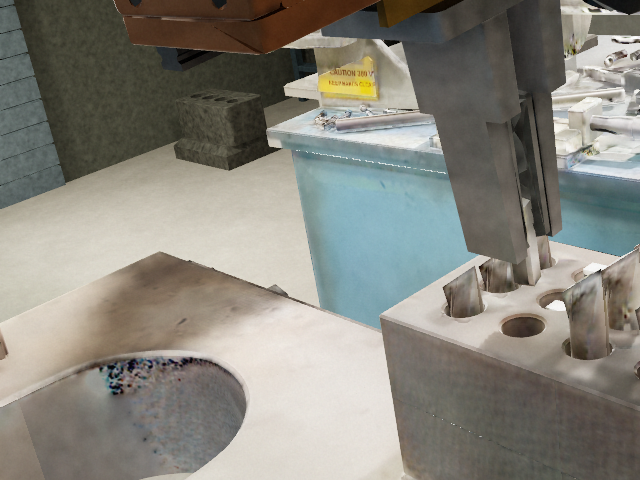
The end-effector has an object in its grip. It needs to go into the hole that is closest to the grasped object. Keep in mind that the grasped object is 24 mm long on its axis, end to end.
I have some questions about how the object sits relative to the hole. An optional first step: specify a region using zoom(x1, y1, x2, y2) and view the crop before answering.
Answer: zoom(480, 250, 590, 360)
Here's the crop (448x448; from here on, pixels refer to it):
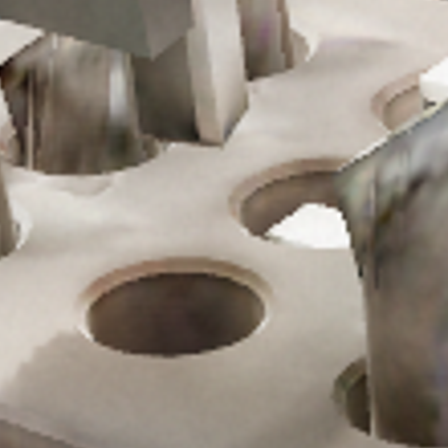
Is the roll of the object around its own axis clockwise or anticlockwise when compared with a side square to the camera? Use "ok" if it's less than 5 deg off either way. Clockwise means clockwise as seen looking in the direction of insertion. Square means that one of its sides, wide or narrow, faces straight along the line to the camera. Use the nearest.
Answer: clockwise
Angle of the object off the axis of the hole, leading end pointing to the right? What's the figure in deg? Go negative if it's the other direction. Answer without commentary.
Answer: 2.2
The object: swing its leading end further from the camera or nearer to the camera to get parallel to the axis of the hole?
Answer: nearer
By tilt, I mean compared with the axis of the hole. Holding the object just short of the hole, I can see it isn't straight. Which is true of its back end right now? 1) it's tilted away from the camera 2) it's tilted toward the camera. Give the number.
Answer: 2
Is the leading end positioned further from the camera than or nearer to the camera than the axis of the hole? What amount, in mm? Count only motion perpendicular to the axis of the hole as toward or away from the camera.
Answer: 2 mm further
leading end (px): (189, 127)
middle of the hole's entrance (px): (174, 306)
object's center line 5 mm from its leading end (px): (180, 61)
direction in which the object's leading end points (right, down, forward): [0.21, 0.86, 0.46]
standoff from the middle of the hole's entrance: 12 mm
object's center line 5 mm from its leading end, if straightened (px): (183, 57)
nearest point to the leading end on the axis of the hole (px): (159, 143)
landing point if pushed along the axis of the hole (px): (203, 290)
